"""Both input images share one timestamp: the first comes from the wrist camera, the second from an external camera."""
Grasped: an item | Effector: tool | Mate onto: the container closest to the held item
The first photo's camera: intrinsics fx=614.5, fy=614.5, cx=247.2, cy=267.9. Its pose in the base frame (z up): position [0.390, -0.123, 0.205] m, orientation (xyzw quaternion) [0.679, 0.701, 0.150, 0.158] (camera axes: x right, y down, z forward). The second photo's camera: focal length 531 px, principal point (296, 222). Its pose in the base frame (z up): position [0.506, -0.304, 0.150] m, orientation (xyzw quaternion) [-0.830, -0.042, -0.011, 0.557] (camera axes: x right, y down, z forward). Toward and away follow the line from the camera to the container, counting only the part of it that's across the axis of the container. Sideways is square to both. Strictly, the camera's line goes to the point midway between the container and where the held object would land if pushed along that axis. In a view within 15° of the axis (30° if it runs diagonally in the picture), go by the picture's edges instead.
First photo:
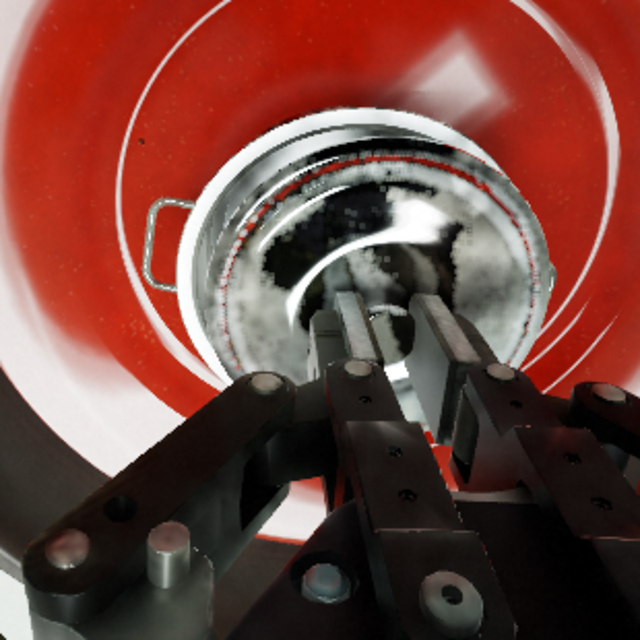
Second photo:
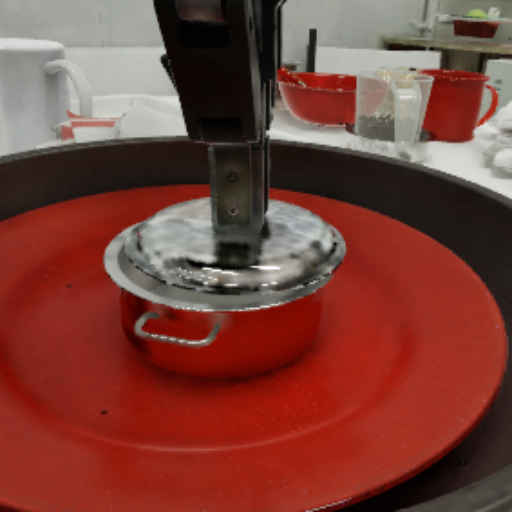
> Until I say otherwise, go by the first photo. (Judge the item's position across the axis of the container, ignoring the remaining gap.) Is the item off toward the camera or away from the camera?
away from the camera

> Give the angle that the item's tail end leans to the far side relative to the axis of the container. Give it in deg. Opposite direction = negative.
0
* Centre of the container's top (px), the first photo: (351, 286)
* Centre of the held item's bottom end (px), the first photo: (374, 304)
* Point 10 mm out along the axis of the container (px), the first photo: (356, 302)
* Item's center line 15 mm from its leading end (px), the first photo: (384, 332)
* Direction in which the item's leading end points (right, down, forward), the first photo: [0.02, -0.42, 0.91]
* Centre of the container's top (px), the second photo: (224, 249)
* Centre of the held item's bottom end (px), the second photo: (238, 241)
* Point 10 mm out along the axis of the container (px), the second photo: (224, 228)
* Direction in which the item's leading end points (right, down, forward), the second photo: [-0.06, 0.92, 0.38]
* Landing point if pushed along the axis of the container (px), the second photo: (238, 244)
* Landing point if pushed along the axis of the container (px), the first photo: (373, 302)

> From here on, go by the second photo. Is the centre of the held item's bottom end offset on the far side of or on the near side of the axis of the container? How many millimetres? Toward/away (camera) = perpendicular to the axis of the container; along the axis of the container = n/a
Far side, 5.8 mm
